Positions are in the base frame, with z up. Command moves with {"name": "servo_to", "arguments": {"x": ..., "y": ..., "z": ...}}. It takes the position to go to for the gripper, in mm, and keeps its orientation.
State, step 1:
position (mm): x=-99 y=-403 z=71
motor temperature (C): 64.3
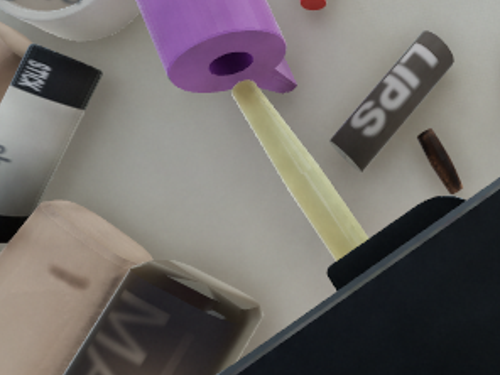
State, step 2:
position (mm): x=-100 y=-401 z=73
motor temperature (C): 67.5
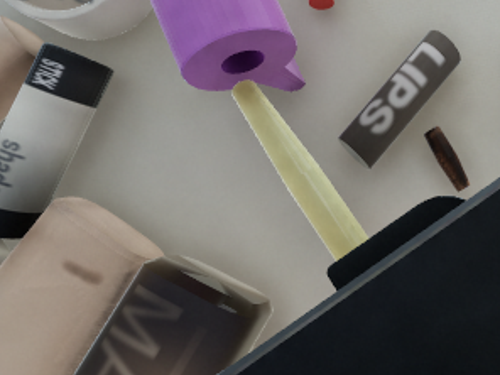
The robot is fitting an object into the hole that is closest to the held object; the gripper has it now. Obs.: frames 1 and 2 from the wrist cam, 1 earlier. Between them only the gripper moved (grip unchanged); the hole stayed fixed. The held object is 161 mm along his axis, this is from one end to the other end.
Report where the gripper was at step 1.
x=-99 y=-403 z=71
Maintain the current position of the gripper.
{"name": "servo_to", "arguments": {"x": -100, "y": -401, "z": 73}}
